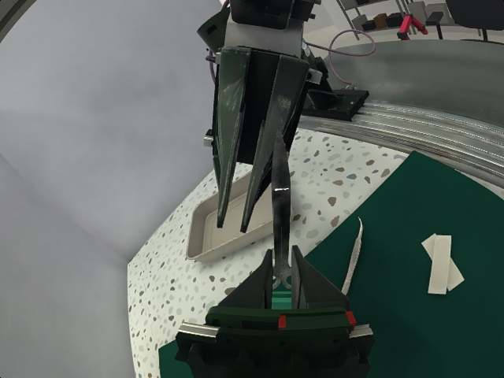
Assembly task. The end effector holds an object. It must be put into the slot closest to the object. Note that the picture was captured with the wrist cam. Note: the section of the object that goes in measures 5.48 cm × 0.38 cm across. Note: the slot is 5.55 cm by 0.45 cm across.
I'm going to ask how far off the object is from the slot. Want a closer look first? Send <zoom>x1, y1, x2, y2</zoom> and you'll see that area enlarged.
<zoom>150, 70, 410, 330</zoom>
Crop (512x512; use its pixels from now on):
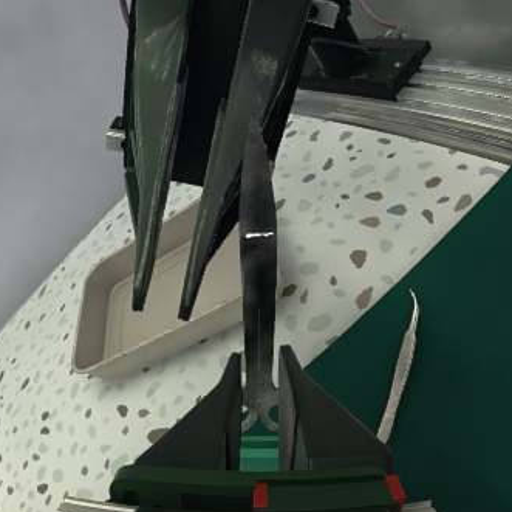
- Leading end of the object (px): [258, 432]
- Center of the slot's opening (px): [283, 444]
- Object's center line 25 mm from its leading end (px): [258, 396]
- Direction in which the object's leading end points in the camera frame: [0.08, 0.90, 0.42]
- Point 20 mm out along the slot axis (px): [286, 419]
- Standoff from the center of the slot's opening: 5.3 mm
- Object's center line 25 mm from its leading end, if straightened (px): [259, 399]
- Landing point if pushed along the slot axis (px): [258, 439]

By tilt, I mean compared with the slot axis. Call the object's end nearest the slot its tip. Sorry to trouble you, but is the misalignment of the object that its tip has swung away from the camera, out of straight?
No

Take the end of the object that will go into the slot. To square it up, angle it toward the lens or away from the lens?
Away from the lens

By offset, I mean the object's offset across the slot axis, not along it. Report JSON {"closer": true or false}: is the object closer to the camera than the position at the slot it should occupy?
{"closer": false}

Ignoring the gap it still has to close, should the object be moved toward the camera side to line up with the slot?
Yes

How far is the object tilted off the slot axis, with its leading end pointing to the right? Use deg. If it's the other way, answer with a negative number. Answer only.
+0.9
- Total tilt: 3.6 deg
